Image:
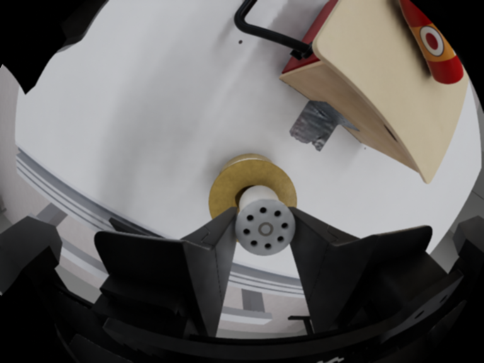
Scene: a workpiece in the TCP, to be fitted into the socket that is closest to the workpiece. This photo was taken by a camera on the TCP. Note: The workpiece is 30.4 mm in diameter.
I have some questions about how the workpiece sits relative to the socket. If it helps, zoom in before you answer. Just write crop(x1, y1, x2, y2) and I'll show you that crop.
crop(200, 170, 300, 270)
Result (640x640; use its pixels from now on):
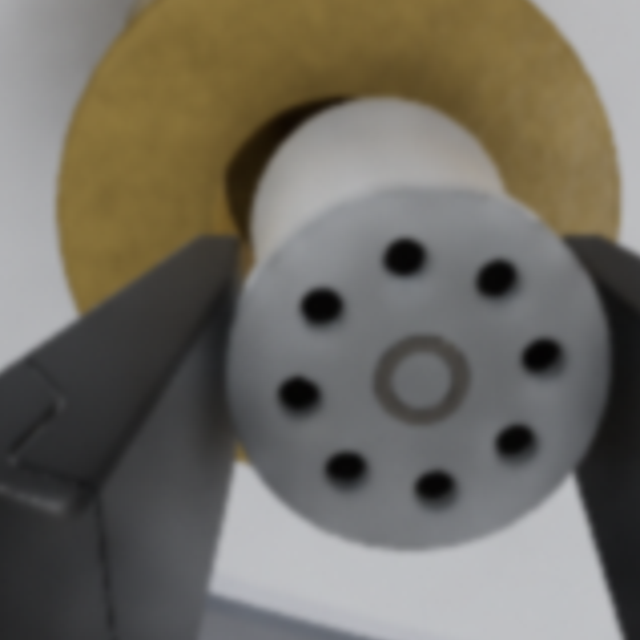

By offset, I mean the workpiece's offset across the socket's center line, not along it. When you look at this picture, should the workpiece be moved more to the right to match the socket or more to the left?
left

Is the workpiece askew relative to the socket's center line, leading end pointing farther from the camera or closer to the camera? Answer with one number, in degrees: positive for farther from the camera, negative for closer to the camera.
3
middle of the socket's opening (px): (341,223)
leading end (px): (379,221)
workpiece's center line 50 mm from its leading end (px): (415,357)
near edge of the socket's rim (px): (316,99)
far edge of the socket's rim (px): (364,339)
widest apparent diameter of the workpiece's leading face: 250 px
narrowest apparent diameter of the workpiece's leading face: 243 px
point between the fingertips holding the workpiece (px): (387,290)
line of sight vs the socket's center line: 16°
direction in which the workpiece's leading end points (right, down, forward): [0.03, -0.09, 1.00]
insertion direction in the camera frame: [0.02, -0.15, 0.99]
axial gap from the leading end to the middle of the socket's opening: 0.0024 m
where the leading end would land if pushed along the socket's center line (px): (377,216)
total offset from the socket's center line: 0.0045 m
